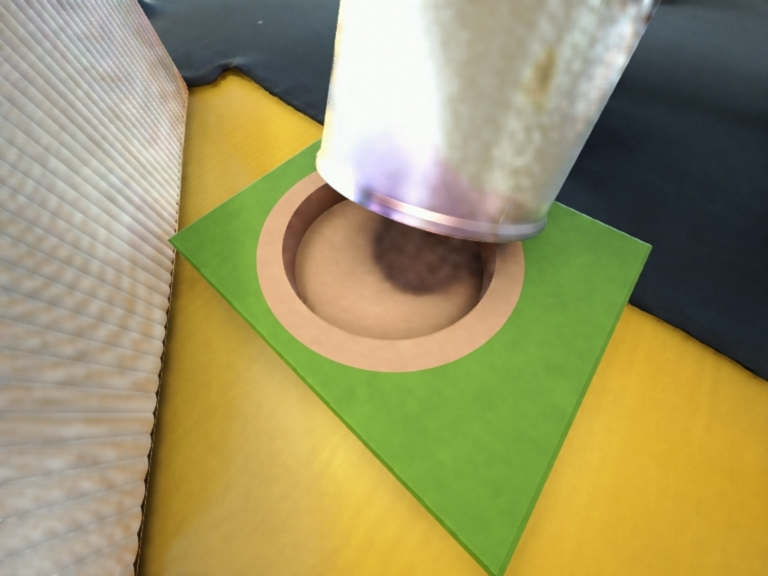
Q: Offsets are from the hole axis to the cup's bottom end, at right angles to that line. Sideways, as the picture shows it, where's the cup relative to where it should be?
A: Too far right
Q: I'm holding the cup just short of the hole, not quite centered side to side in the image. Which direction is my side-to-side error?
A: Rightward.
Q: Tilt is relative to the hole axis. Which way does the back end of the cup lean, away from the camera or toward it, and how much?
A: Away from the camera, 24 degrees.
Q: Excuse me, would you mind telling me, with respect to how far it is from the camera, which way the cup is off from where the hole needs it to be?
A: Too far from the camera
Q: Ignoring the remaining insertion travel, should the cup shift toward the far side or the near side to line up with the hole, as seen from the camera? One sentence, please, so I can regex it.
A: It should shift toward the near side.
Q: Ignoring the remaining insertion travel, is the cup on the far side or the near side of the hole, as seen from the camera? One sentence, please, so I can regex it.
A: It is on the far side.
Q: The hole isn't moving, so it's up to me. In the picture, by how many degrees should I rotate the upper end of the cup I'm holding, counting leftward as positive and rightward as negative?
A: 11°
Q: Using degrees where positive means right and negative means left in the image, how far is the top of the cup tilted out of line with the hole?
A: 11°
